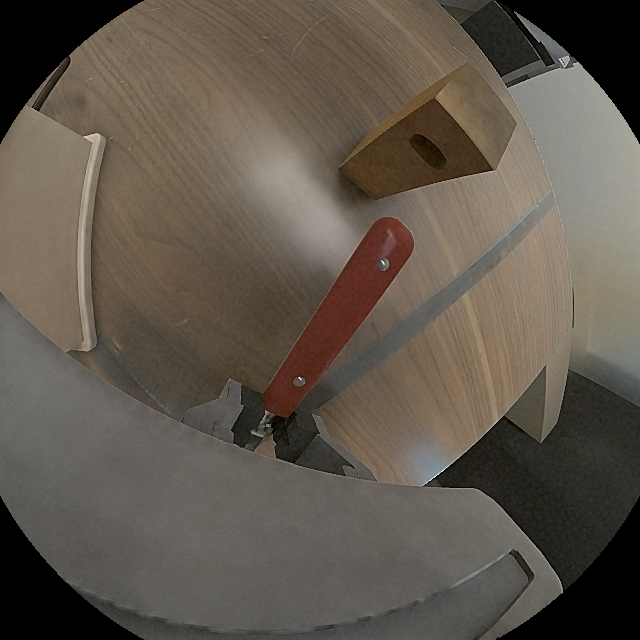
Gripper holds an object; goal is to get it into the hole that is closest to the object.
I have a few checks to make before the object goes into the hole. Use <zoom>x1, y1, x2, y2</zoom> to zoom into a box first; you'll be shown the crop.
<zoom>220, 50, 520, 350</zoom>
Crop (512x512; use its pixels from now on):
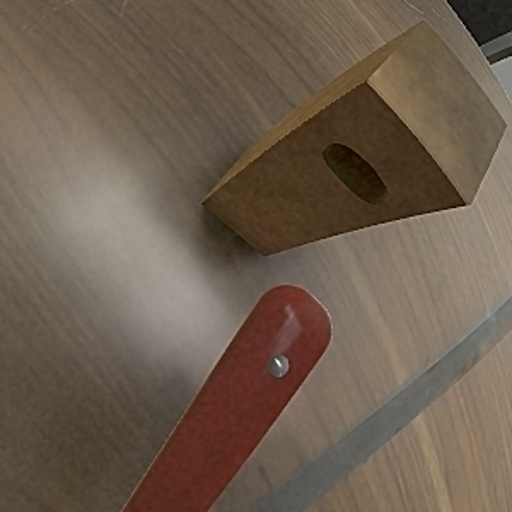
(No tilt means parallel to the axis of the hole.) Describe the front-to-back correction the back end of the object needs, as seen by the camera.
Leaning toward the camera
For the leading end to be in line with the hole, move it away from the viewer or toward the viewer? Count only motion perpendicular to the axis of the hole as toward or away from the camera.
Toward
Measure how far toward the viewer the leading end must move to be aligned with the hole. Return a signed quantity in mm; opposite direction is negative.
+1.2
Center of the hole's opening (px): [356, 174]
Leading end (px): [311, 297]
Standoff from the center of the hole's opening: 33.5 mm
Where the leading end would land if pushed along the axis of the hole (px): [380, 195]
